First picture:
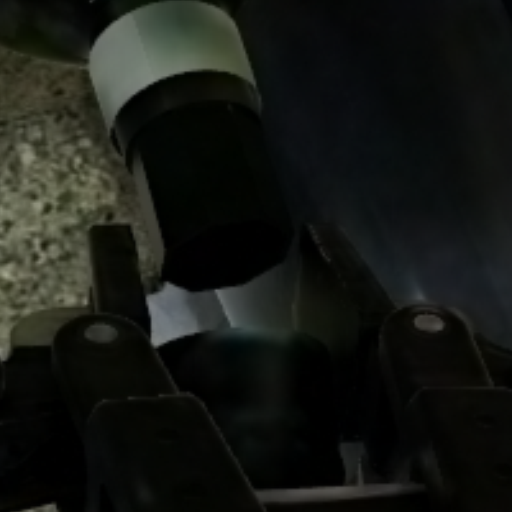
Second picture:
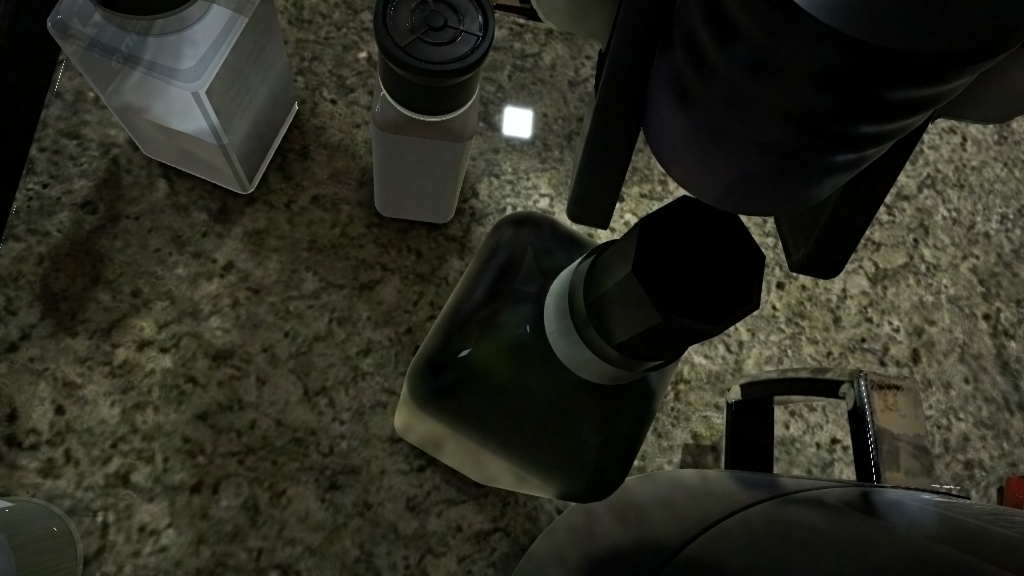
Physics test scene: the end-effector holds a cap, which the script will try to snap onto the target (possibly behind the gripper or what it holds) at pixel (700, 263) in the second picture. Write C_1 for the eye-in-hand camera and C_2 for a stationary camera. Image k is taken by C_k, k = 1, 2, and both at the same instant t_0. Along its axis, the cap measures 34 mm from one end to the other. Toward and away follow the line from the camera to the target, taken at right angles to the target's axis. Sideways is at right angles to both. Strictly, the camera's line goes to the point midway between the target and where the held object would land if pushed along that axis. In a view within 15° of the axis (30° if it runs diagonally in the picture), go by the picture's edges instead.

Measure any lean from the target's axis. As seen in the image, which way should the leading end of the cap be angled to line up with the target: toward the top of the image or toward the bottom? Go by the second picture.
top
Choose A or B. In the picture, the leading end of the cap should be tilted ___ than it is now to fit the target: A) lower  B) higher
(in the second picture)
B
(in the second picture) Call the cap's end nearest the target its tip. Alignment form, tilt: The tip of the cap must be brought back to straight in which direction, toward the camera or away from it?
The tip must be brought back 7° toward the camera.
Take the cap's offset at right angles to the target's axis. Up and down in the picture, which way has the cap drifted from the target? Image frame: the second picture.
Up
